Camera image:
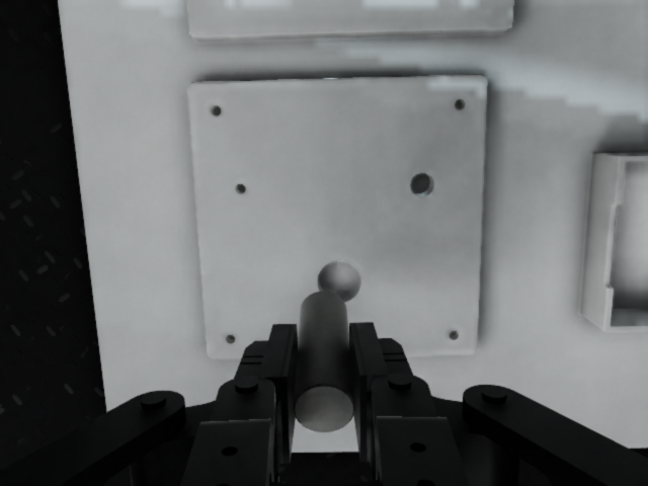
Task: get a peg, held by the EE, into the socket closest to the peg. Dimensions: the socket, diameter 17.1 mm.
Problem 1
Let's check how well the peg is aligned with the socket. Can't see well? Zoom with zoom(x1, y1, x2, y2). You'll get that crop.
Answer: zoom(190, 200, 420, 430)
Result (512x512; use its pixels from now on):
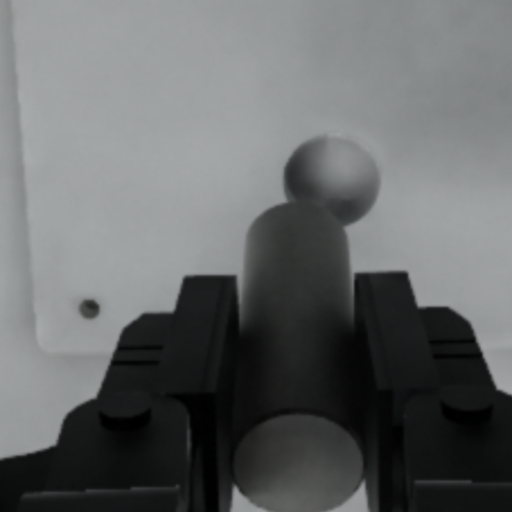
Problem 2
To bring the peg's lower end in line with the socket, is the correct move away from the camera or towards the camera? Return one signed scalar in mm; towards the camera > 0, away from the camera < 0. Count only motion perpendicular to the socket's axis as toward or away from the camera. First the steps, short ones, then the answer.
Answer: Leading end at (296, 246), socket at (332, 181)
Gap along the axis ≈ 29.2 mm
Pushed straight in, it lands at (299, 191)
Its miss has a component of 10.4 px away from the camera
Scale that way ≈ 5.39 px/mm
Offset = 10.4 / 5.39 = 1.9 mm
So: 1.9
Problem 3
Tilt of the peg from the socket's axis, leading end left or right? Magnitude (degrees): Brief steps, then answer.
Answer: Leading end at (296, 246)
30 mm back along its center line: (297, 364)
If it were straight, that would be at (292, 323)
The difference has a component of 4.3 px right
At about 7.65 px/mm, that's 4.3 / 7.65 = 0.6 mm
Its back end leans asin(0.6 / 30) = 1° that way, so its leading end points left
So: Left, 1°
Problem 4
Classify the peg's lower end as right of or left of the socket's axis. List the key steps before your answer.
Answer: Leading end at (296, 246), socket at (332, 181)
Gap along the axis ≈ 29.2 mm
Pushed straight in, it lands at (299, 191)
Its miss has a component of 33.0 px left
Scale that way ≈ 5.61 px/mm
Offset = 33.0 / 5.61 = 5.9 mm
So: Left
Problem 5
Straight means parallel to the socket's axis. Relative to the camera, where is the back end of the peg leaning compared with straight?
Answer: Away from the camera
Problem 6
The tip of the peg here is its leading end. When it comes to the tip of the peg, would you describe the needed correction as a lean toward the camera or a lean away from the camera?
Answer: Away
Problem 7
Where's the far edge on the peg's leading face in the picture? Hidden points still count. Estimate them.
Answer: (296, 290)
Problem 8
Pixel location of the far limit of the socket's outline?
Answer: (332, 227)
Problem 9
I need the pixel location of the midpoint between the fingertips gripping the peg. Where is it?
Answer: (297, 365)
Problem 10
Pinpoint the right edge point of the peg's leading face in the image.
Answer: (348, 245)
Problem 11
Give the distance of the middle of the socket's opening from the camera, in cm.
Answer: 21.3 cm
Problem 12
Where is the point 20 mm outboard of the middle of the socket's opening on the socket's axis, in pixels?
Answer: (333, 215)
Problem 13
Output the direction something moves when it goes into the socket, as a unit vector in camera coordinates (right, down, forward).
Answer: [0.01, -0.21, 0.98]
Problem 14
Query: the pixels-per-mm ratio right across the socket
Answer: 5.6
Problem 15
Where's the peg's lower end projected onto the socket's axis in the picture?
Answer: (334, 234)
